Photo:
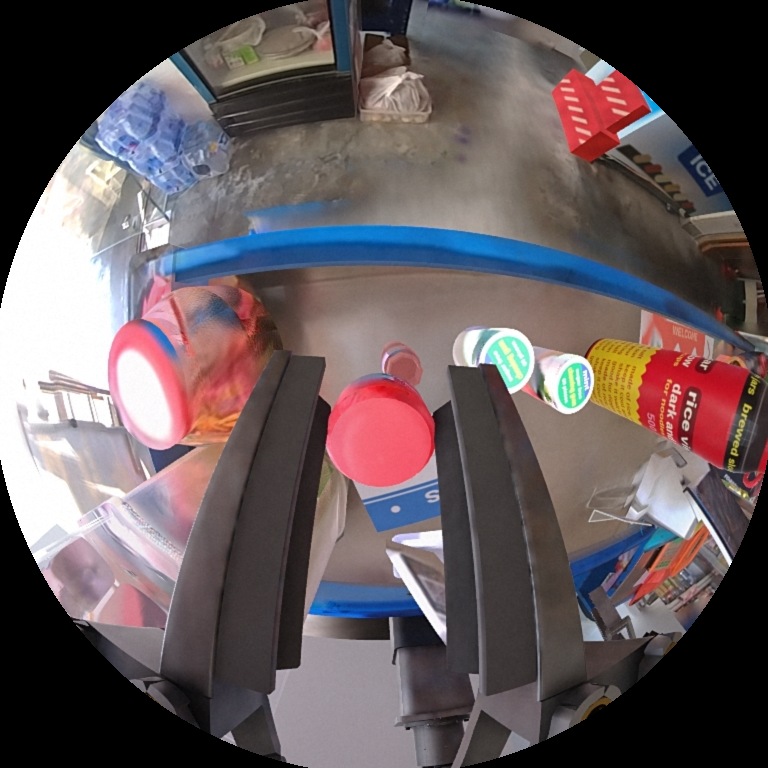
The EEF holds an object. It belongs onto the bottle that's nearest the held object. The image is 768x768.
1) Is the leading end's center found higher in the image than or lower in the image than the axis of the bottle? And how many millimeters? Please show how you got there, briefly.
Leading end at (380, 417), bottle at (405, 372)
Gap along the axis ≈ 92.1 mm
Pushed straight on, it lands at (377, 367)
Its miss has a component of 5.9 px toward the top of the picture
Scale that way ≈ 1.52 px/mm
Offset = 5.9 / 1.52 = 3.9 mm
Final answer: Higher, 3.9 mm

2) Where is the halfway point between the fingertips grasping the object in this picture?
(384, 392)

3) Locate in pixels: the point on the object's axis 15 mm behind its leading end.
(380, 438)

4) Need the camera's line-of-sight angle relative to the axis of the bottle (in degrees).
13°

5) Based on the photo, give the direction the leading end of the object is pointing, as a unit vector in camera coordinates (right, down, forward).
[-0.02, -0.24, 0.97]

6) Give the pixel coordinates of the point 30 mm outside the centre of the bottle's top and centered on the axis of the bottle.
(411, 383)

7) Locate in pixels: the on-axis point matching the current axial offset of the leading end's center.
(435, 428)
